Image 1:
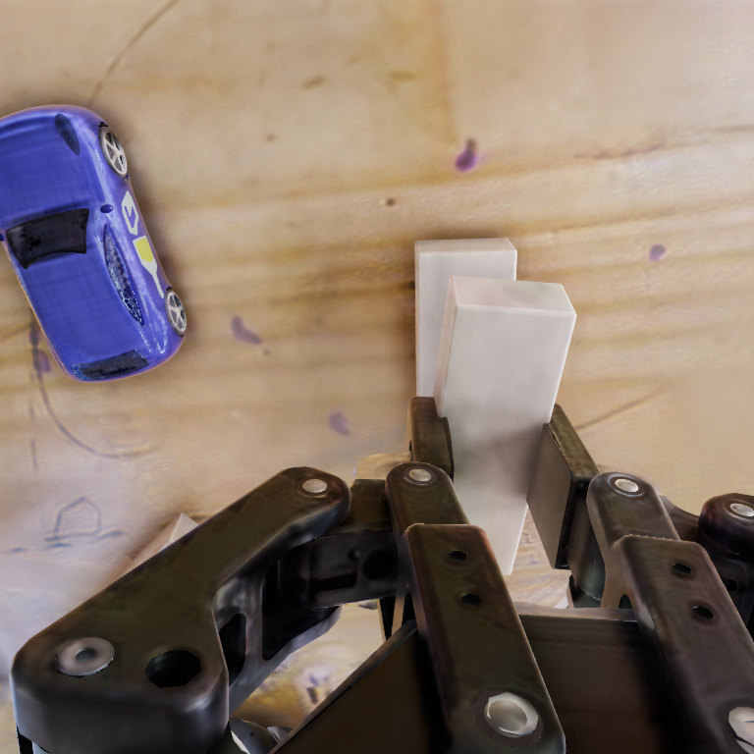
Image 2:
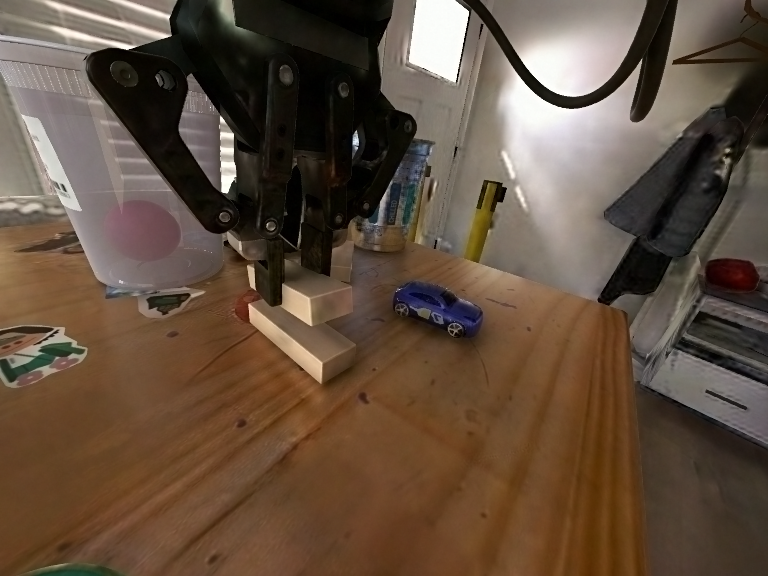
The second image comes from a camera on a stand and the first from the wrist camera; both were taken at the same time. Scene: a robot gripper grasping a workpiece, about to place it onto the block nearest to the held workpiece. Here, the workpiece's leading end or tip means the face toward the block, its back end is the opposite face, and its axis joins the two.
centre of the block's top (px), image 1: [464, 391]
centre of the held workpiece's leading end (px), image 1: [479, 419]
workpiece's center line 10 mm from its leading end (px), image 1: [484, 445]
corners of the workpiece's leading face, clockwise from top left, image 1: [449, 274], [562, 282], [503, 534], [413, 529]
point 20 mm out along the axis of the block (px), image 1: [473, 426]
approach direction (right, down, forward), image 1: [0.01, -0.39, 0.92]
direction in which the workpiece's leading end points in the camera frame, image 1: [0.01, -0.54, 0.84]
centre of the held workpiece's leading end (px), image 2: [296, 298]
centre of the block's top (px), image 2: [298, 322]
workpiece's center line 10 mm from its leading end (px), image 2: [294, 282]
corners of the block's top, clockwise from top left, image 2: [247, 303], [282, 292], [357, 344], [321, 363]
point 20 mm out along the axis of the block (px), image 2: [298, 292]
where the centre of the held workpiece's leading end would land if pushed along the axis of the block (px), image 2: [296, 323]
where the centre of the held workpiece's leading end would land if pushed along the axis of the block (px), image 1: [471, 391]

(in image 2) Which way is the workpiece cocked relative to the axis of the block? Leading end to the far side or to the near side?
near side

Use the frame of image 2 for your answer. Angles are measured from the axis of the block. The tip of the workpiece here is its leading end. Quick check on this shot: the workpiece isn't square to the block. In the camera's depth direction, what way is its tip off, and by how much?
Toward the camera, 8°

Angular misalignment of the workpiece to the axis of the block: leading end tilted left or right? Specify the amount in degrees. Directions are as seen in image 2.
right, 5°

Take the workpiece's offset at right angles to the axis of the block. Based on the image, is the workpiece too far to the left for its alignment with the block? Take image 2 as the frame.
Yes

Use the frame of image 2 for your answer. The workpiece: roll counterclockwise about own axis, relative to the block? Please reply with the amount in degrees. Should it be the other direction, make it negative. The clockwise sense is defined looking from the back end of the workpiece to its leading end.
-6

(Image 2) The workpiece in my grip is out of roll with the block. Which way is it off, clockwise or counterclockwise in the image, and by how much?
Clockwise, by 6°.

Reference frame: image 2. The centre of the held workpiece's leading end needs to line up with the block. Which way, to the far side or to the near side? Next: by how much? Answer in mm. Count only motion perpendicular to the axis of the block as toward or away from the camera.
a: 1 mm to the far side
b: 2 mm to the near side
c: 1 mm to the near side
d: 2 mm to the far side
a
